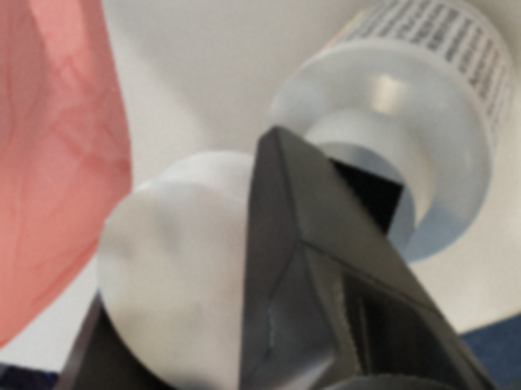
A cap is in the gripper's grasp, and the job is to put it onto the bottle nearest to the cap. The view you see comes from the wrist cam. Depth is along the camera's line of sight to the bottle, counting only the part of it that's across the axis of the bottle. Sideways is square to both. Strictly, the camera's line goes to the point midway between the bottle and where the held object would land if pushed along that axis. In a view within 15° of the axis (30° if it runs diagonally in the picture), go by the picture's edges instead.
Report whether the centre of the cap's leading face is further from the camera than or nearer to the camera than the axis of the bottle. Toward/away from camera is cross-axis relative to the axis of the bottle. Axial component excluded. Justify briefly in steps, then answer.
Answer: Leading end at [239, 262], bottle at [344, 209]
Gap along the axis ≈ 42.5 mm
Pushed straight on, it lands at [313, 163]
Its miss has a component of 21.4 px nearer to the camera
Scale that way ≈ 4.08 px/mm
Offset = 21.4 / 4.08 = 5.2 mm
Answer: nearer
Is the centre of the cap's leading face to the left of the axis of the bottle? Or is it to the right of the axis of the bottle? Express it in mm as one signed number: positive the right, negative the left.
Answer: -10.8
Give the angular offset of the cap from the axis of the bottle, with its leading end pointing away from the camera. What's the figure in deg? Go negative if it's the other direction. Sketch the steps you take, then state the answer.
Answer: If it were straight, the cap would be seen about 38° from end-on
It's seen about 38° from end-on
Its rear end leans 38 - 38 = 0°
Answer: 0
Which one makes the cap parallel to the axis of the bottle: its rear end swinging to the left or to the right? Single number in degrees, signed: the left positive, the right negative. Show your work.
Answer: Leading end at [239, 262]
10 mm back along its center line: [211, 287]
If it were straight, that would be at [216, 292]
The difference has a component of 7.0 px to the left
At about 6.22 px/mm, that's 7.0 / 6.22 = 1.1 mm
Its rear end leans asin(1.1 / 10) = 6° that way, so its leading end points to the right
Answer: -6
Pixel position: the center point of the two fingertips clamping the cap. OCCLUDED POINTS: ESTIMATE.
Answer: [204, 219]
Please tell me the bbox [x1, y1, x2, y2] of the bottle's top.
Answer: [276, 141, 415, 273]
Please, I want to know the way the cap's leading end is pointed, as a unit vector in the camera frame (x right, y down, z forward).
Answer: [0.45, -0.42, 0.78]
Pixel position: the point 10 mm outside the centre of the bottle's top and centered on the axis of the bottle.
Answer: [331, 231]
